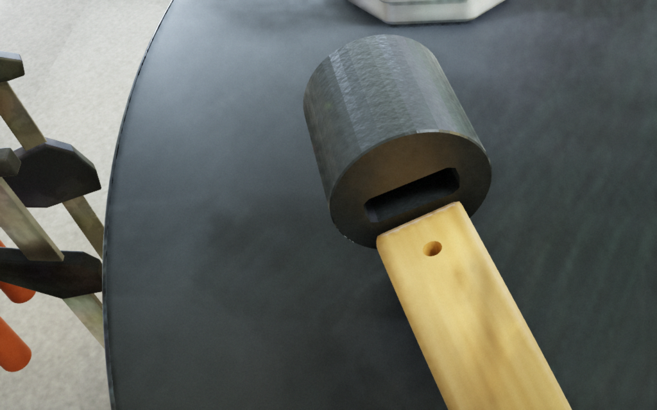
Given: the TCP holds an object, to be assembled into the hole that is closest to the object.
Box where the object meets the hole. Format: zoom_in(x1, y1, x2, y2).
zoom_in(310, 100, 620, 410)
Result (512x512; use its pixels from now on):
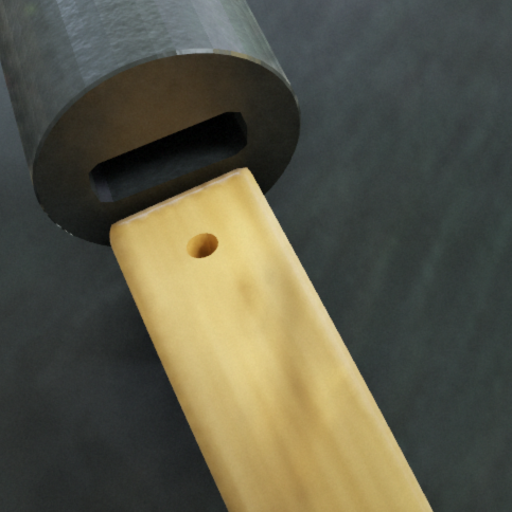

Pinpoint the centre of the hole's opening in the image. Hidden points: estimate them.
(168, 158)

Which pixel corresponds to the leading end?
(178, 205)

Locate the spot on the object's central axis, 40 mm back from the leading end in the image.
(274, 397)

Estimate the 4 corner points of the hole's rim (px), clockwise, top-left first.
(81, 170), (240, 106), (254, 147), (101, 207)

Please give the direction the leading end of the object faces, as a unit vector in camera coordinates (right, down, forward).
[-0.26, -0.68, 0.69]

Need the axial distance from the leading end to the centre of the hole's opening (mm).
3 mm

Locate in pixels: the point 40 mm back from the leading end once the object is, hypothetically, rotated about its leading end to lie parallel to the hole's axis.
(253, 404)

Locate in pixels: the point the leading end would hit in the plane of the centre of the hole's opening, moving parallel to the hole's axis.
(173, 192)

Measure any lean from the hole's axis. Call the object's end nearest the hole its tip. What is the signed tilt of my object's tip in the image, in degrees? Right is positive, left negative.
-4°

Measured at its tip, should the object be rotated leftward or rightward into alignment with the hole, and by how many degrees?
Rightward, 4°

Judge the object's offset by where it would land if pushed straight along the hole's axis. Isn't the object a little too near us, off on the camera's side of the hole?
No

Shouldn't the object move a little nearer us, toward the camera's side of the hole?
Yes

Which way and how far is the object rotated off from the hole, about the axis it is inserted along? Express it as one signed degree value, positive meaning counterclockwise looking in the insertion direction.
-2°

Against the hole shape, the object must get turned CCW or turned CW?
CCW

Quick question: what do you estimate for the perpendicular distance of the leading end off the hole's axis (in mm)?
9 mm
